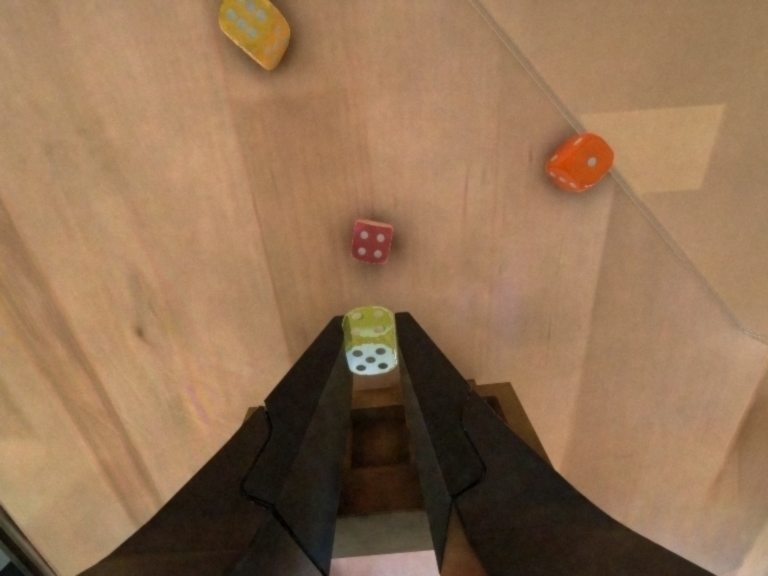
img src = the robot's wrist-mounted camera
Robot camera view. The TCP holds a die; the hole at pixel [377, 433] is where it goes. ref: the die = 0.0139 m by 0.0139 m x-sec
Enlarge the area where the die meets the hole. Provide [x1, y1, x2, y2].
[270, 300, 500, 530]
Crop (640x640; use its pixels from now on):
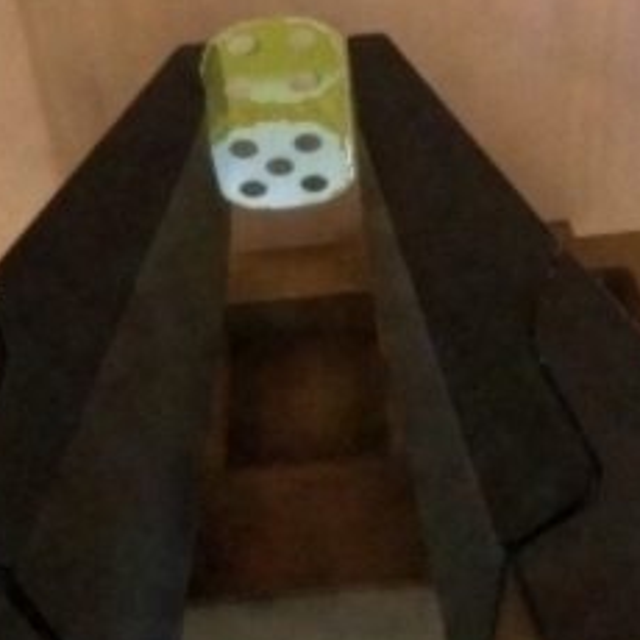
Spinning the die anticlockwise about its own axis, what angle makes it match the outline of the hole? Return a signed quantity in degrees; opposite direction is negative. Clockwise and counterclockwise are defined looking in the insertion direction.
0.8
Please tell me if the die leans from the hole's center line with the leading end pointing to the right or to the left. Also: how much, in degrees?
0.9 degrees right
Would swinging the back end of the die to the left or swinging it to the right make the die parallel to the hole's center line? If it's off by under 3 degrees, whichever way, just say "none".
none
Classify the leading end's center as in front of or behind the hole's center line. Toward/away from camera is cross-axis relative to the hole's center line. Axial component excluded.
Behind
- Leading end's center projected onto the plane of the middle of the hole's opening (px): [307, 269]
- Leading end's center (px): [288, 155]
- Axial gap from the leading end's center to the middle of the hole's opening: 19.3 mm
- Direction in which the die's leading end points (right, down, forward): [0.10, 0.79, 0.60]
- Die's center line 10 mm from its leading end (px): [276, 90]
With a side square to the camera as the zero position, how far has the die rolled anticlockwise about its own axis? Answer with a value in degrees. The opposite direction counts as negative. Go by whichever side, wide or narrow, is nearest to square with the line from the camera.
-8.3
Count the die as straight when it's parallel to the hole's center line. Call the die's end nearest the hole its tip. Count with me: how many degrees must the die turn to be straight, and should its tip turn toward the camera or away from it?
4.5 degrees, toward the camera.
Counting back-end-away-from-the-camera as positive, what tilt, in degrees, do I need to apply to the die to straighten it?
4.5 degrees
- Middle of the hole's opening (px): [298, 372]
